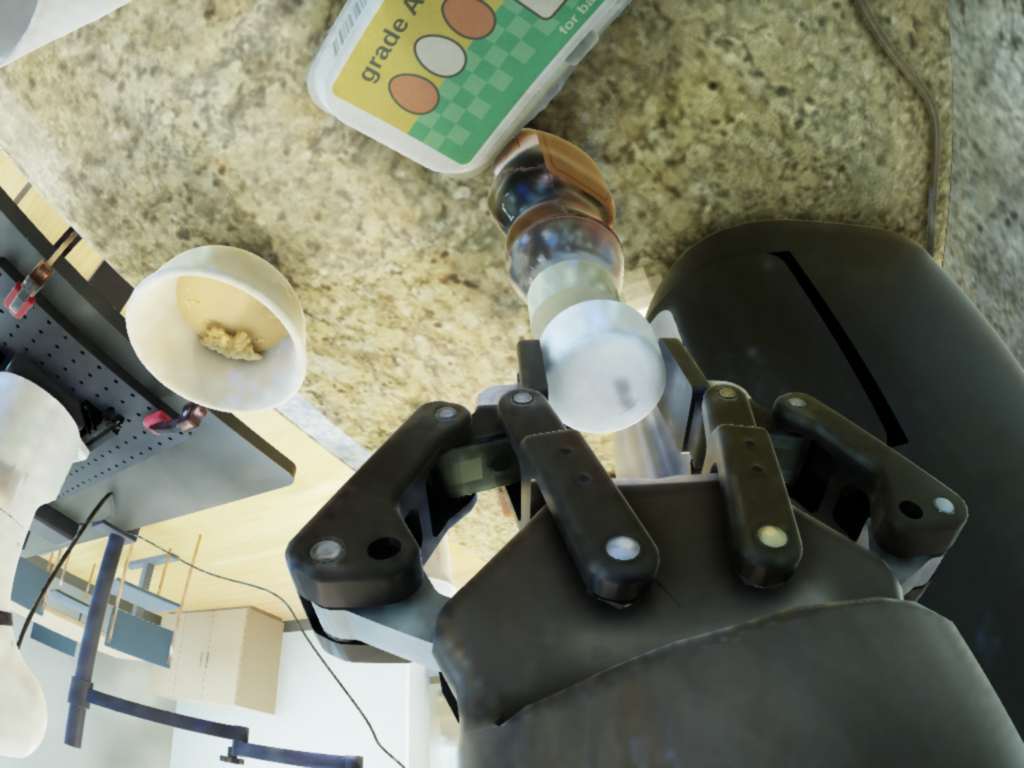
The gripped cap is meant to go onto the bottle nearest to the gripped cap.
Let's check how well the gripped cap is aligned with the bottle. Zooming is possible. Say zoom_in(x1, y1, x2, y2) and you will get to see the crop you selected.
zoom_in(480, 230, 730, 480)
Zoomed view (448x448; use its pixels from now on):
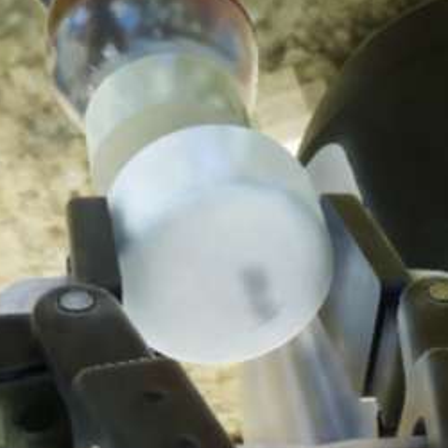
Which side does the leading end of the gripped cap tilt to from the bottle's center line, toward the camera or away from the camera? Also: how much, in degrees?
Away, 15°
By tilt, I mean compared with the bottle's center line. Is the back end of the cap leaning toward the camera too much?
Yes
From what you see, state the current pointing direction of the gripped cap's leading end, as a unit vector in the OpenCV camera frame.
[0.01, -0.55, 0.83]
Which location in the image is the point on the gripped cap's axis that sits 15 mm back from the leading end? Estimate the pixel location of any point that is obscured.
(221, 266)
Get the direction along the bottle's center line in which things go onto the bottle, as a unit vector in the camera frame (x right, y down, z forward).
[-0.05, -0.75, 0.66]
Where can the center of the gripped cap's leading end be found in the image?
(210, 222)
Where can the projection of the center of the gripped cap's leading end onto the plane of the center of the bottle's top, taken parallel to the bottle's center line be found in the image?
(194, 153)
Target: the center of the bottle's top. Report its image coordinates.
(175, 169)
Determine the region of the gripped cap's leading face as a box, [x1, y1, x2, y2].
[102, 123, 316, 310]
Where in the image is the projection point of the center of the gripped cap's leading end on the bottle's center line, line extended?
(190, 238)
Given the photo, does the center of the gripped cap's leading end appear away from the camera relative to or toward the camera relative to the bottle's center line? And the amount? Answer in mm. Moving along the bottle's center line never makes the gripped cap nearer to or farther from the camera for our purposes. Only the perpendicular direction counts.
Toward, 3.1 mm
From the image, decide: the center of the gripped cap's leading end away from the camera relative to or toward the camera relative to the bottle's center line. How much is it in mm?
Toward, 3.1 mm
